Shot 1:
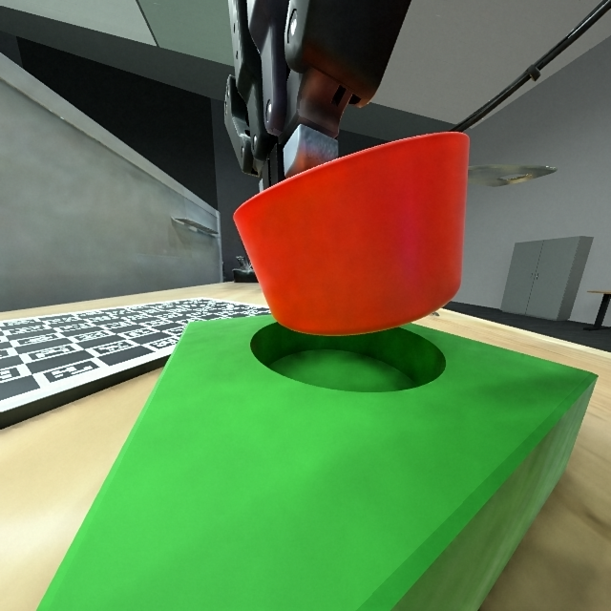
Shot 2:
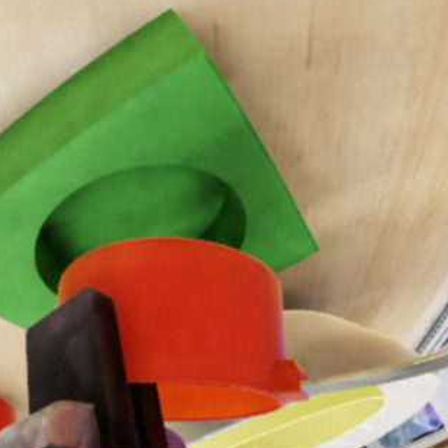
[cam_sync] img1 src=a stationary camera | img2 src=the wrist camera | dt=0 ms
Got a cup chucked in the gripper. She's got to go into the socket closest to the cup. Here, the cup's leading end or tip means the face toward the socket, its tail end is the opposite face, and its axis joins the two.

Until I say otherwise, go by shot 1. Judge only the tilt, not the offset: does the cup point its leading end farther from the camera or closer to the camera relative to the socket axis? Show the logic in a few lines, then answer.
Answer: If it were straight, the cup would be seen about 84° from end-on
It's seen about 70° from end-on
Its tail end leans 84 - 70 = 14° closer to the camera, so its leading end points farther from the camera
Answer: farther
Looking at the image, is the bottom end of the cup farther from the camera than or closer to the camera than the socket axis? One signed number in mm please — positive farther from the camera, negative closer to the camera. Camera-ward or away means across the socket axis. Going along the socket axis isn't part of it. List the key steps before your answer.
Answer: Shot 1: leading end at (352, 293), socket at (339, 336)
Shot 2: leading end at (170, 287), socket at (143, 249)
Let g be the gap along the axis, d the offset away from shot 1's camera, and s the offset to the right in shot 1
s ≈ 4.0 mm
In shot 1 it looks 16.4 mm out along the axis: 0.94 g + 0.34 d - 0.01 s = 16.4
In shot 2 it looks 12.2 mm out along the axis: 0.76 g - 0.62 d + 0.17 s = 12.2
Solving: g = 16.8 mm, d = 2.0 mm
Answer: 2.0
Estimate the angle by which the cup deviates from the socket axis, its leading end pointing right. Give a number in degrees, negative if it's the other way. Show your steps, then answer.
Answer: Leading end at (352, 293)
30 mm back along its center line: (337, 205)
If it were straight, that would be at (358, 206)
The difference has a component of 20.5 px left
At about 3.11 px/mm, that's 20.5 / 3.11 = 6.6 mm
Its tail end leans asin(6.6 / 30) = 13° that way, so its leading end points right
Answer: 13
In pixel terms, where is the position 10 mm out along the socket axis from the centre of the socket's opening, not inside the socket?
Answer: (340, 311)
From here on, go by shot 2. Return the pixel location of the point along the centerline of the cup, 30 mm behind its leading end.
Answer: (167, 392)
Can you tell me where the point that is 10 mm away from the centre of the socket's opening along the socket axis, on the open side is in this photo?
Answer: (150, 275)
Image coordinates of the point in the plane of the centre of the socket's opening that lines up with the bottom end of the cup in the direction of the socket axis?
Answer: (157, 244)
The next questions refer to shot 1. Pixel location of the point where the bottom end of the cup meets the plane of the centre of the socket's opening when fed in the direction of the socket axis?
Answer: (349, 335)
